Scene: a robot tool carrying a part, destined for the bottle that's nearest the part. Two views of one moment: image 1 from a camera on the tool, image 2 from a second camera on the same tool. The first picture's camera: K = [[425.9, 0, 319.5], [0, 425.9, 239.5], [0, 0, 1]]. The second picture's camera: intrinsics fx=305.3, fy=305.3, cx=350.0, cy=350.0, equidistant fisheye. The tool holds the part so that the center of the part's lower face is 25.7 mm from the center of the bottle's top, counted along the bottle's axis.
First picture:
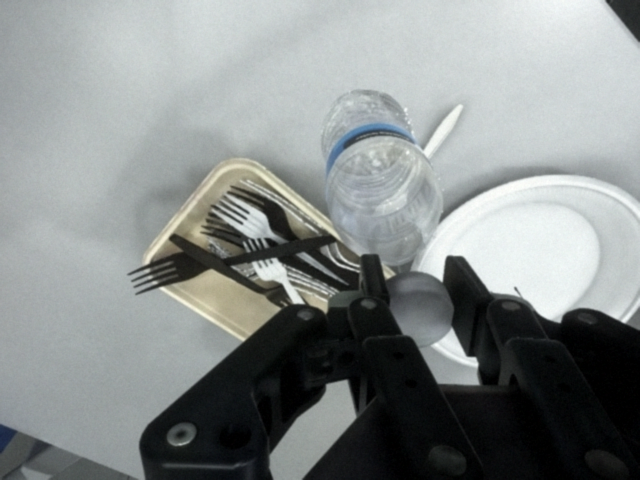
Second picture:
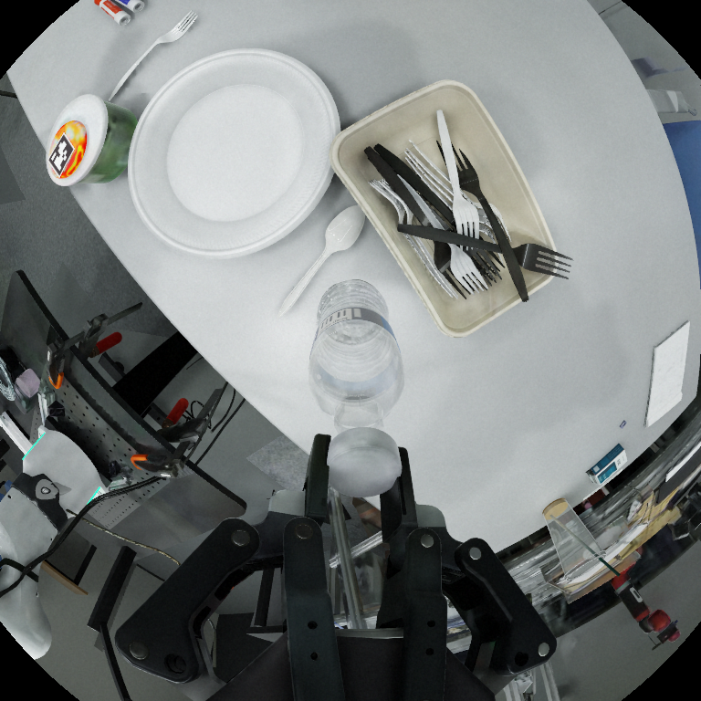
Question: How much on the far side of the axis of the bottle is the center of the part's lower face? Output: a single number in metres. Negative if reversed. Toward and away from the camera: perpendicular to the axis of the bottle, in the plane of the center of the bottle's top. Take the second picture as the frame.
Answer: -0.0062
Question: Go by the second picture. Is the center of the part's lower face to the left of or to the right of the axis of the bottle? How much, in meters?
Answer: right, 0.0005 m
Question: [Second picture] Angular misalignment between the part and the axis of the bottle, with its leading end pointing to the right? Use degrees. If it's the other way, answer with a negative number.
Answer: 0
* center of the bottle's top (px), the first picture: (397,253)
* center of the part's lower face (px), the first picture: (409,300)
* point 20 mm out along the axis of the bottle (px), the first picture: (405,279)
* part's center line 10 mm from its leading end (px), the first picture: (414,317)
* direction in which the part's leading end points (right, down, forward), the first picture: [0.00, -0.51, 0.86]
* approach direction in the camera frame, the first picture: [0.01, -0.50, 0.86]
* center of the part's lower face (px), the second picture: (362,453)
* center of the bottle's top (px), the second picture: (359,426)
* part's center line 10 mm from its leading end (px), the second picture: (363,471)
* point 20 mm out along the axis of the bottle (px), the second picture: (361,454)
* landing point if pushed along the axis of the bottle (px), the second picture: (359,416)
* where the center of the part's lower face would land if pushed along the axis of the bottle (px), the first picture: (399,264)
